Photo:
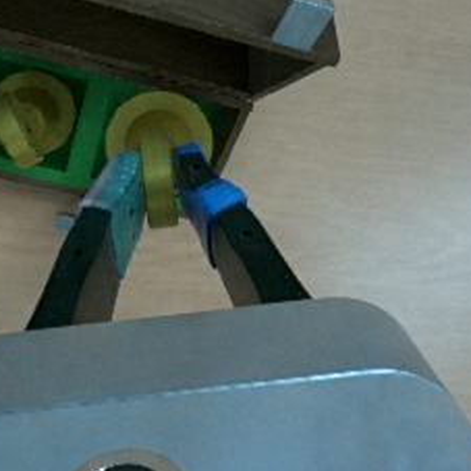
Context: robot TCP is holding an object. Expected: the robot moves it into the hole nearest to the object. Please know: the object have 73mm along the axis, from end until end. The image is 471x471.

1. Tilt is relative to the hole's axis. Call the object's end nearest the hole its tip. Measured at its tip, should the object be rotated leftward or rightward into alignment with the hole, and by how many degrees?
Leftward, 7°
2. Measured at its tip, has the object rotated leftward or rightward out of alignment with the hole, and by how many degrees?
Rightward, 7°
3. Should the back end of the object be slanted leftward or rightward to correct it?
It should be slanted rightward.
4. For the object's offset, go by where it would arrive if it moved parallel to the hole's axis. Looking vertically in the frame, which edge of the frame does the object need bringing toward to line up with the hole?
The bottom edge
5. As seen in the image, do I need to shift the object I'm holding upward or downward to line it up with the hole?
downward
